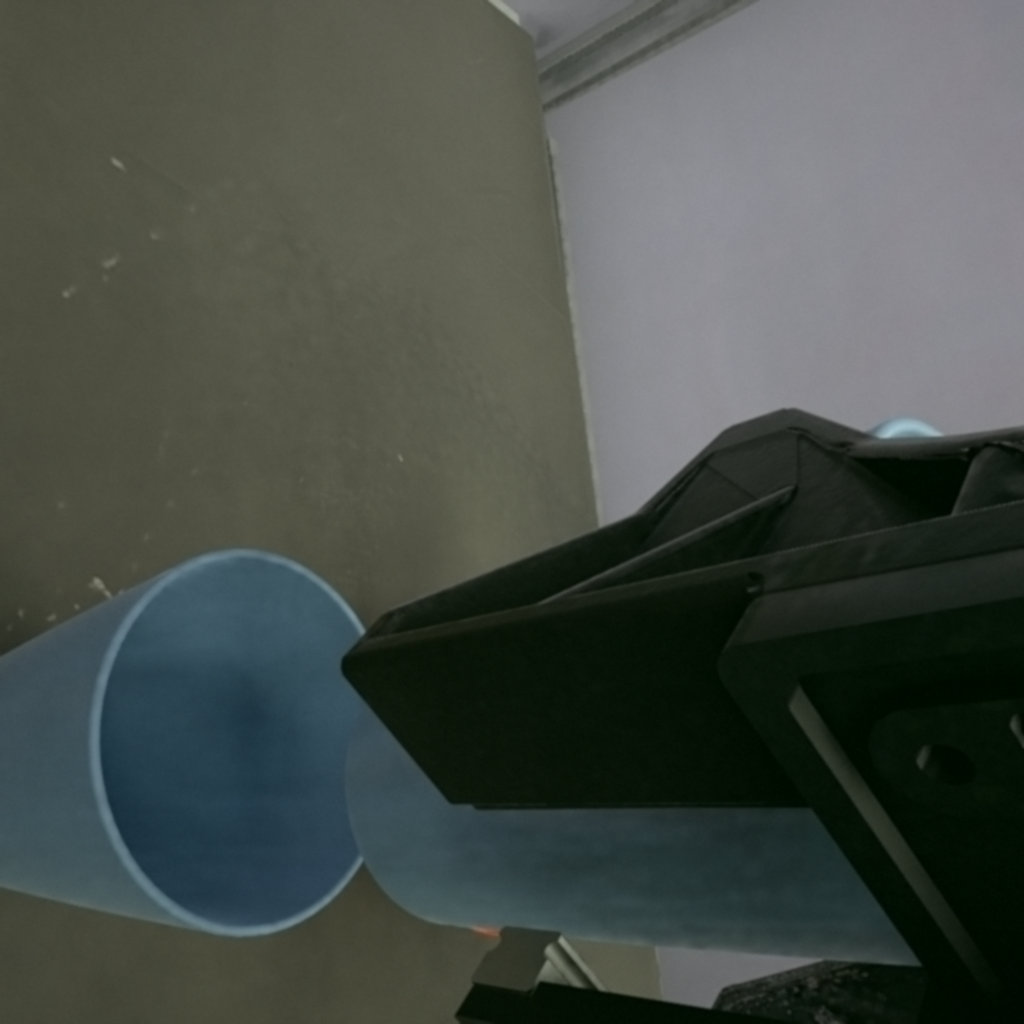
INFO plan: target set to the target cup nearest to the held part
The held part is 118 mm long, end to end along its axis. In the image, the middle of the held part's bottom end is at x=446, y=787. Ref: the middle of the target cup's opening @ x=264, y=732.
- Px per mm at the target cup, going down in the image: 4.5
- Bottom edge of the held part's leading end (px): x=466, y=922

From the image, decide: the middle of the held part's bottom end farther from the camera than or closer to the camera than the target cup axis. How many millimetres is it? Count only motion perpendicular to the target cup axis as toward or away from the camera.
16.4 mm farther

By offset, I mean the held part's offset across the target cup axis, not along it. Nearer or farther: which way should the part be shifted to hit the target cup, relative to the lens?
Nearer
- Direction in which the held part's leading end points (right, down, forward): [-0.71, 0.31, 0.63]

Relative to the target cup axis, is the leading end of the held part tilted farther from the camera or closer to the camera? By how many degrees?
6.3° farther

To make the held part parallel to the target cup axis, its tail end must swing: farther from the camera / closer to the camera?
Farther
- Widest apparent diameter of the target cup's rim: 366 px
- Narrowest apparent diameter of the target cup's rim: 286 px
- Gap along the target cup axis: 38.5 mm
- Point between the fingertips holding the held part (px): x=954, y=630

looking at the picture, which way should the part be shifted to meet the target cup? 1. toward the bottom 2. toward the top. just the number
2

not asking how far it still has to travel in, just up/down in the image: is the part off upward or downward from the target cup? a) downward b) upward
a

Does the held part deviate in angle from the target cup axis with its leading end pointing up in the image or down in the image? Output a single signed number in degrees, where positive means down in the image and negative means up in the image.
4.7

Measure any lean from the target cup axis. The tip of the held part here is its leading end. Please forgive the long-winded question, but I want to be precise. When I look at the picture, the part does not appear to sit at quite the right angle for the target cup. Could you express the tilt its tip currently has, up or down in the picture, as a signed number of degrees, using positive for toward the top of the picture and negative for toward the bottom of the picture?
-4.7°
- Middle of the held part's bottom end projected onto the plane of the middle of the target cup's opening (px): x=323, y=798
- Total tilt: 7.9°
